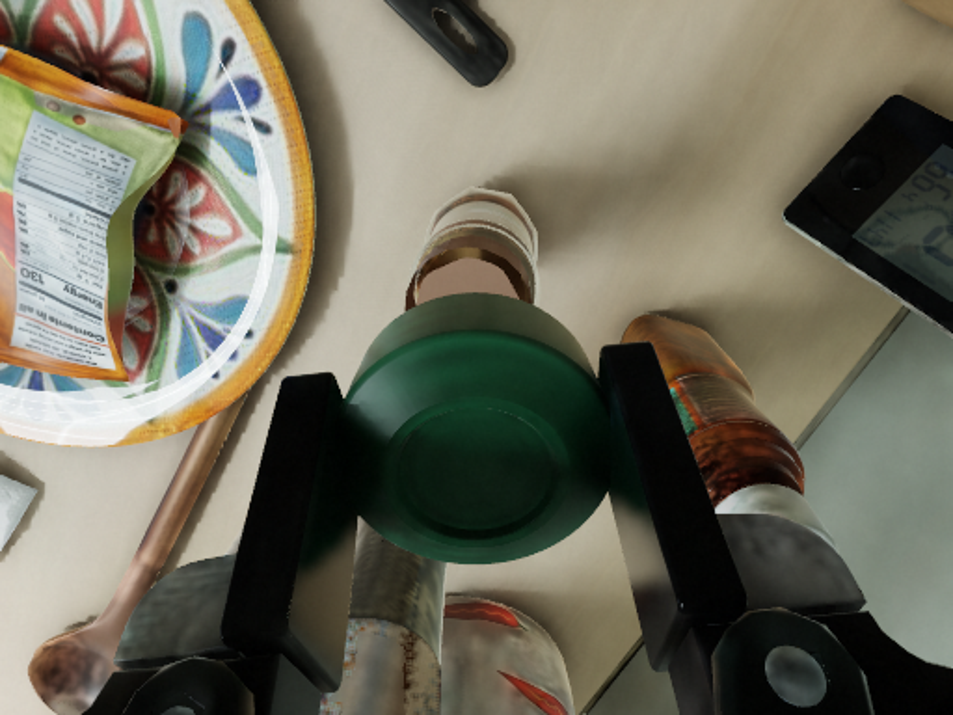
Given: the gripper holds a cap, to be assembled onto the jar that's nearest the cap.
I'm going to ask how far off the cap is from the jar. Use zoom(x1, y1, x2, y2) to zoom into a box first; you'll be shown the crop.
zoom(260, 80, 750, 570)
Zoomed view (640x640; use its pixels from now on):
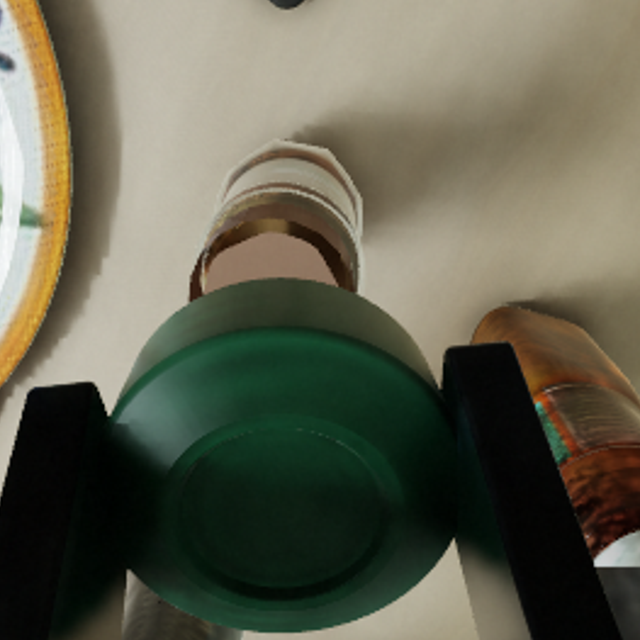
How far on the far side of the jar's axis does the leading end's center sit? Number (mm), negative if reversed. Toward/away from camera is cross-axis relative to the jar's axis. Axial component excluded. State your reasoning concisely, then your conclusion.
Leading end at (280, 423), jar at (269, 301)
Gap along the axis ≈ 66.2 mm
Pushed straight on, it lands at (296, 279)
Its miss has a component of 26.1 px nearer to the camera
Scale that way ≈ 4.57 px/mm
Offset = 26.1 / 4.57 = 5.7 mm
So: -5.7
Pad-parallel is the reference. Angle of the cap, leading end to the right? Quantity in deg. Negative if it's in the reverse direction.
+1
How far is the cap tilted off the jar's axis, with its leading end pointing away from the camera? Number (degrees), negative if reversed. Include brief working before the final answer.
Leading end at (280, 423)
10 mm back along its center line: (281, 468)
If it were straight, that would be at (276, 462)
The difference has a component of 5.8 px further from the camera
At about 7.48 px/mm, that's 5.8 / 7.48 = 0.8 mm
Its rear end leans asin(0.8 / 10) = 5° that way, so its leading end points nearer to the camera
So: -5
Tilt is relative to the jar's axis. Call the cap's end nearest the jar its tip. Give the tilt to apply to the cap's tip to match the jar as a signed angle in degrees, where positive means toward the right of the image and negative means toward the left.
+4°
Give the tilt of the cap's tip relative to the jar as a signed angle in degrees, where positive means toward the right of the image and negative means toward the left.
-4°
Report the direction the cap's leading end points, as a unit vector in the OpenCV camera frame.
[0.00, -0.46, 0.89]
